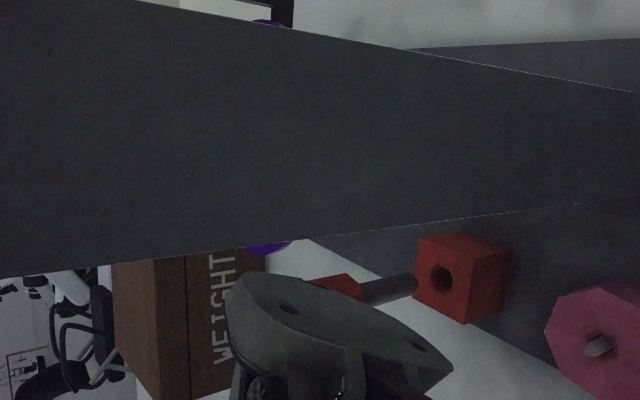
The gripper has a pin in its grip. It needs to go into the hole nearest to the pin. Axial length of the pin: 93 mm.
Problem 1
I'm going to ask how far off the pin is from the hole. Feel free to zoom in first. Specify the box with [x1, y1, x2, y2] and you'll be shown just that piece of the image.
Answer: [340, 190, 490, 340]
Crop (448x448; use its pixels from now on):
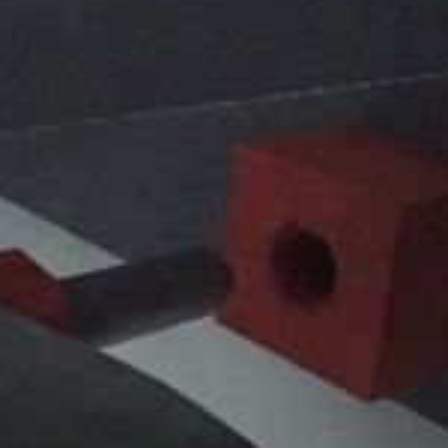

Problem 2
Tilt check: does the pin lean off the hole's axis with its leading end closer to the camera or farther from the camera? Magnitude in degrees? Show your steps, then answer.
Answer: If it were straight, the pin would be seen about 45° from end-on
It's seen about 32° from end-on
Its rear end leans 45 - 32 = 13° closer to the camera, so its leading end points farther from the camera
Answer: Farther, 13°

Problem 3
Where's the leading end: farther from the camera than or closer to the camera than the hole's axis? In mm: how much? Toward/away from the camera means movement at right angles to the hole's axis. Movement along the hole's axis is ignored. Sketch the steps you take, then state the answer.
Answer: Leading end at x=215, y=276, hole at x=300, y=267
Gap along the axis ≈ 16.4 mm
Pushed straight in, it lands at x=287, y=259
Its miss has a component of 9.8 px farther from the camera
Scale that way ≈ 4.82 px/mm
Offset = 9.8 / 4.82 = 2.0 mm
Answer: Farther, 2.0 mm

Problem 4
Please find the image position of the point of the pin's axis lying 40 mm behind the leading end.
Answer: x=56, y=320

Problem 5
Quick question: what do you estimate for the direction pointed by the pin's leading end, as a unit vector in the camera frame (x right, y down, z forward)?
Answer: [0.67, -0.01, 0.74]

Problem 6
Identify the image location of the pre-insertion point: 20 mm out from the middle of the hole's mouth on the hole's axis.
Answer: x=211, y=289

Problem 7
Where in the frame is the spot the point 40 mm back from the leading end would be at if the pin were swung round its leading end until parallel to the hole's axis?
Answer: x=9, y=325
